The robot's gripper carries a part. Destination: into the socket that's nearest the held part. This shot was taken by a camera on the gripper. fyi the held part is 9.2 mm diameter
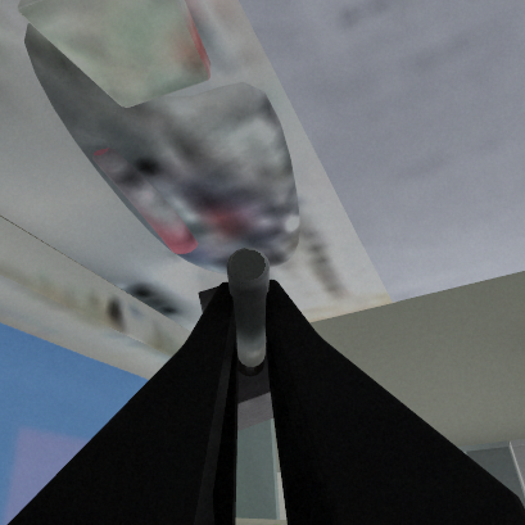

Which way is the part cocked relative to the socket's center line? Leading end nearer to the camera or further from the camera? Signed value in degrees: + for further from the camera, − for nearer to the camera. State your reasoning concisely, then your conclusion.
If it were straight, the part would be seen about 20° from end-on
It's seen about 16° from end-on
Its tail end leans 20 - 16 = 4° nearer to the camera, so its leading end points further from the camera
=> 4
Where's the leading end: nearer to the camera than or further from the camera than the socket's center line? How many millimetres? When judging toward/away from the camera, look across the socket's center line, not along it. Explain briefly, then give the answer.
Leading end at [251, 354], socket at [250, 362]
Gap along the axis ≈ 15.3 mm
Pushed straight in, it lands at [251, 369]
Its miss has a component of 6.6 px nearer to the camera
Scale that way ≈ 2.65 px/mm
Offset = 6.6 / 2.65 = 2.5 mm
=> 2.5 mm nearer
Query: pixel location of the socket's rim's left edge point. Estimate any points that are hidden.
[236, 362]
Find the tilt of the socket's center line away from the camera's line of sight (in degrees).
19
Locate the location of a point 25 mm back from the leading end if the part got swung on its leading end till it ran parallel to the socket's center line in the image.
[251, 323]
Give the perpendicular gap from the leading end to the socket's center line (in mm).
2.5
